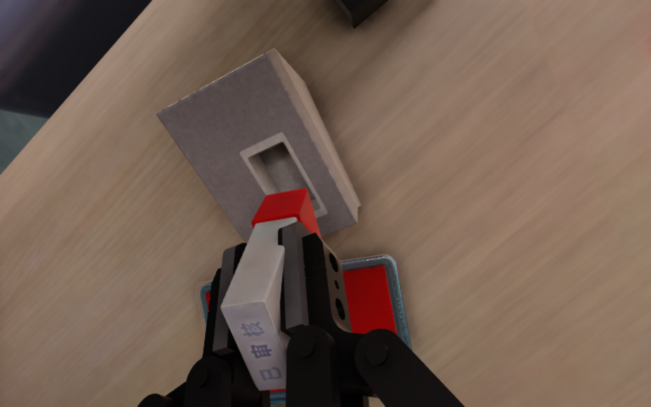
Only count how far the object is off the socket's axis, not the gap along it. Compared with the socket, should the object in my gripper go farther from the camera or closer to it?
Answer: It should go closer to the camera.

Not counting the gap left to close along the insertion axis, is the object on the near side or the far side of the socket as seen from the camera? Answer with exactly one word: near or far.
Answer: far

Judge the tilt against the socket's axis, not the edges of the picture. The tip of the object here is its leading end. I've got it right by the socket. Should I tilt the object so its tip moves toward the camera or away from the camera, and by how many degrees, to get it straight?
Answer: Tip toward the camera, 1.6°

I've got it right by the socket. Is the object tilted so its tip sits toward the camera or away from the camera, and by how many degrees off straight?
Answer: Tip away from the camera, 1.6°

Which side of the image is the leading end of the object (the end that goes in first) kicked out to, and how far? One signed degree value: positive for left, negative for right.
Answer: -1.8°

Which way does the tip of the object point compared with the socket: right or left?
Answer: Right

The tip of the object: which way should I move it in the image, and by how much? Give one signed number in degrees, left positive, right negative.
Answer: 1.8°

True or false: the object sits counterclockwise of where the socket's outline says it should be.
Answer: False.

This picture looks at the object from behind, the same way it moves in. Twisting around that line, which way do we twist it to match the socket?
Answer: Counterclockwise.

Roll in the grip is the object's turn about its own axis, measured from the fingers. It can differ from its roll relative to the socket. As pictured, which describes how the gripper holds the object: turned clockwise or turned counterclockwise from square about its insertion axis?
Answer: It's held turned clockwise from square.

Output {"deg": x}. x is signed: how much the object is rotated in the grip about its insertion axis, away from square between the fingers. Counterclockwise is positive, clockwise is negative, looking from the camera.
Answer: {"deg": -12.5}

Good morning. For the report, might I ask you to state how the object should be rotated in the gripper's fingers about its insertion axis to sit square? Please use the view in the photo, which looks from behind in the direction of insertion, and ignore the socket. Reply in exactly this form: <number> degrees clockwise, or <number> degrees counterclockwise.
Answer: 12.5 degrees counterclockwise

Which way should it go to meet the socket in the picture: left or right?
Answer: Left
